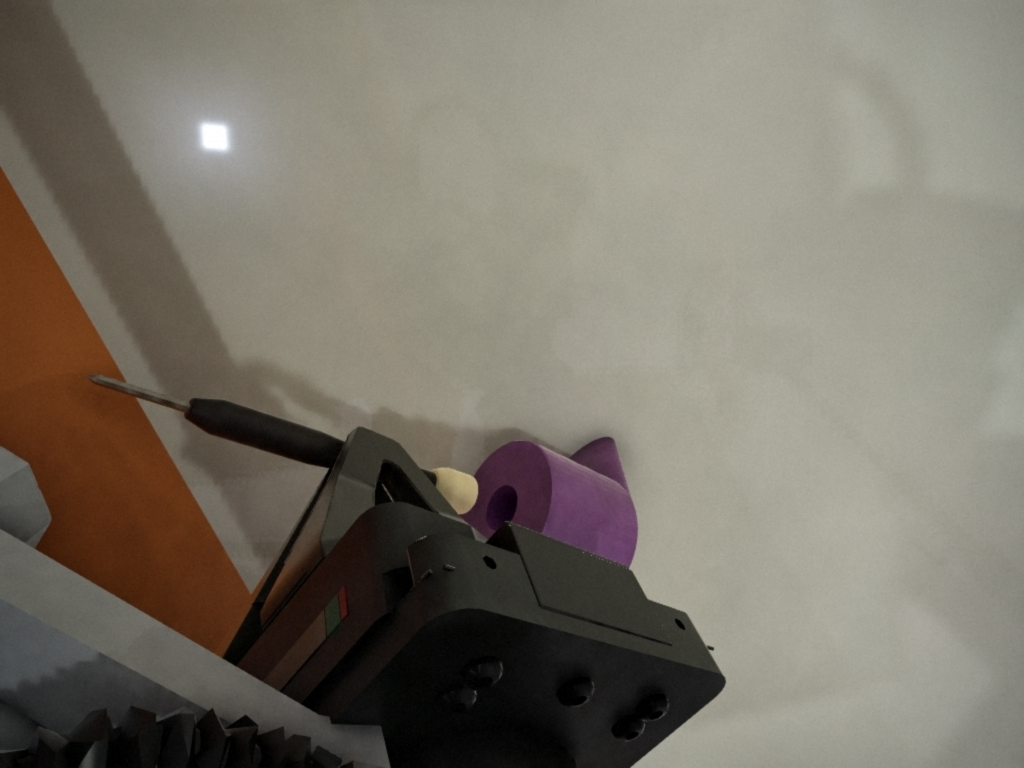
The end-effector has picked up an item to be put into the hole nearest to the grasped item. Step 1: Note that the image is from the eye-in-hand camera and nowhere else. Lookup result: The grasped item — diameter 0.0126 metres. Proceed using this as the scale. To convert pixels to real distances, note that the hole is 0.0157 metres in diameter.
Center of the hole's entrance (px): [501, 507]
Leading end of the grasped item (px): [467, 495]
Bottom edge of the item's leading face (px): [461, 514]
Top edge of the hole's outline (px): [510, 485]
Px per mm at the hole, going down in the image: 3.0
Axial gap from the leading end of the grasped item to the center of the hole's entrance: 14.6 mm
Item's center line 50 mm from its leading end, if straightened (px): [329, 442]
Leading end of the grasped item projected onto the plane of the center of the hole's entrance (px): [501, 508]

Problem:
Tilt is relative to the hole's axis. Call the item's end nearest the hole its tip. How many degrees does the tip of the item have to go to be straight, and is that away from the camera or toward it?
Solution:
5°, toward the camera

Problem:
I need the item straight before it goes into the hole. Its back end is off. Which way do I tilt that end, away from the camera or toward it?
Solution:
Away from the camera.

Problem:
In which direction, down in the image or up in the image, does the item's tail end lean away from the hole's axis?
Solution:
Down

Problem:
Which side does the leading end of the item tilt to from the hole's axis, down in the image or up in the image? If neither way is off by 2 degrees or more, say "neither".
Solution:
Up

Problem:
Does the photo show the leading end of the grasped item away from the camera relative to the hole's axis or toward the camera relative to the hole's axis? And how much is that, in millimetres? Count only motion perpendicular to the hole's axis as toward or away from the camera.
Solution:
Toward, 0.1 mm
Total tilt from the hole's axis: 6 degrees
